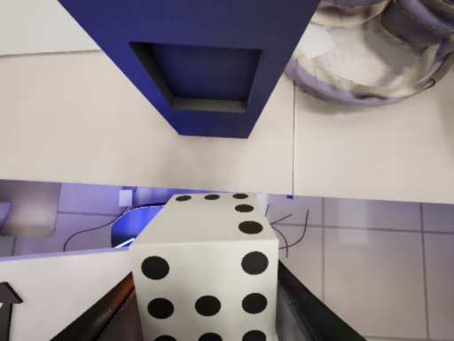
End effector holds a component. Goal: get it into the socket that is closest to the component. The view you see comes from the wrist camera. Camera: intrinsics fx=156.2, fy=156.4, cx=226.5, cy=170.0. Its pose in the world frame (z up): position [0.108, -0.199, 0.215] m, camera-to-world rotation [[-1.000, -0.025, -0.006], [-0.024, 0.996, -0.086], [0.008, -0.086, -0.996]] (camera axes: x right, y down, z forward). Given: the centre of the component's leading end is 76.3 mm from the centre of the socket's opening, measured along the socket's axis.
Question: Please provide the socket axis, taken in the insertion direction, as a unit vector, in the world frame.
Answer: [-0.02, -1.00, 0.00]
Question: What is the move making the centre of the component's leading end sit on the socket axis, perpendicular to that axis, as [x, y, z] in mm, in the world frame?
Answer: [8.1, -0.2, -8.7]
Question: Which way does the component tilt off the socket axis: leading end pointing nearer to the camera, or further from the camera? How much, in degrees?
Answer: 15.5° nearer
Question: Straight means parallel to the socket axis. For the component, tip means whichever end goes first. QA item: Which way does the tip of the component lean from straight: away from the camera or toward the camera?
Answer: The tip leans 15.5° toward the camera.
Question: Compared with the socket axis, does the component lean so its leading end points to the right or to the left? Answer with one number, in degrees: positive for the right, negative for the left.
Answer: -6.4
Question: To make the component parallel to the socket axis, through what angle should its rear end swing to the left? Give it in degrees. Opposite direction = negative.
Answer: 6.4
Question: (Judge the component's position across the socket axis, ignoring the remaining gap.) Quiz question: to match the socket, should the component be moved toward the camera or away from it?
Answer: Away from it
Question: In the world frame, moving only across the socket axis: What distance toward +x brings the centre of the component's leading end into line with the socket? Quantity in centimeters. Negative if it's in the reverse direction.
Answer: 0.8
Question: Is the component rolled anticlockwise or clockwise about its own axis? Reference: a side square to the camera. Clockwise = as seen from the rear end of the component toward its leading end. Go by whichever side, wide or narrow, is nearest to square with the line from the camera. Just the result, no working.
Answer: anticlockwise
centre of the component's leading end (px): [209, 209]
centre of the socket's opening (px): [205, 88]
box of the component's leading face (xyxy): [126, 191, 279, 246]
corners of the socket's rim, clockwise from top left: [126, 41], [267, 49], [246, 113], [172, 108]
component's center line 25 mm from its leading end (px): [212, 249]
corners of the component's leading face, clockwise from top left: [173, 193], [251, 191], [279, 239], [126, 246]
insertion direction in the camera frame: [0.05, -1.00, 0.09]
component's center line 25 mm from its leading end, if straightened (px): [207, 256]
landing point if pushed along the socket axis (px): [217, 80]
